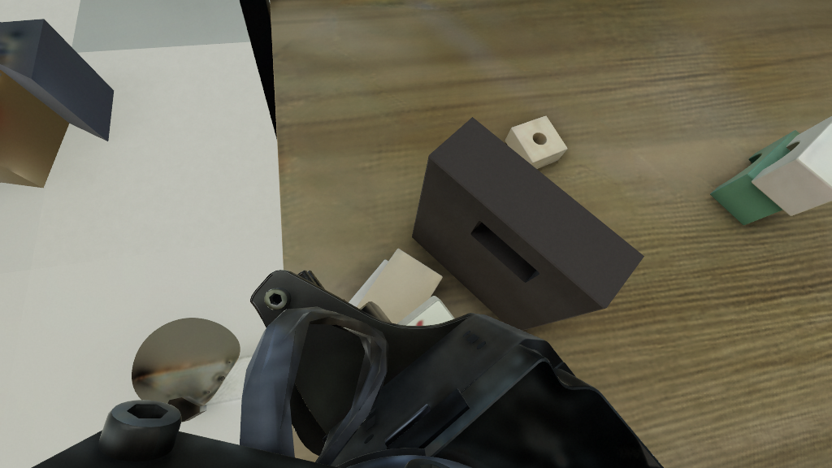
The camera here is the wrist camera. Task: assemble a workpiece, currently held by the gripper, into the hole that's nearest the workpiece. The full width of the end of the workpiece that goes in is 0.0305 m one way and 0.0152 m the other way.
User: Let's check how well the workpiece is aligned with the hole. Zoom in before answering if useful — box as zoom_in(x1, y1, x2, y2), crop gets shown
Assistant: zoom_in(410, 180, 640, 410)
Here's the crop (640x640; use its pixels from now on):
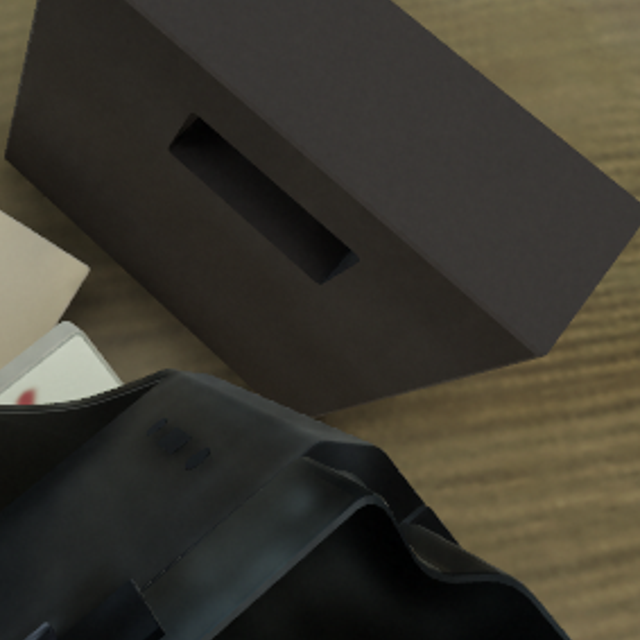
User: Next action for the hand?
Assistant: Swing the workpiece's back end 7° right and 11° towards the camera, pivoting on its leading end. Roll it 11° counterclockwise, as seen from its back end. Shift the workpiece 6.2 mm left and 4.7 mm towards the camera. Then slide it straight in.
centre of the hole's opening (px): (257, 200)
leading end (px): (137, 399)
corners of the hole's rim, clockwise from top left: (192, 110), (362, 259), (319, 285), (166, 149)
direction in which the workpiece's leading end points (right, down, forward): [0.77, -0.63, 0.10]
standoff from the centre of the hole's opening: 34.4 mm
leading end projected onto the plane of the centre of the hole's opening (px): (280, 237)
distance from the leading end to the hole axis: 7.8 mm
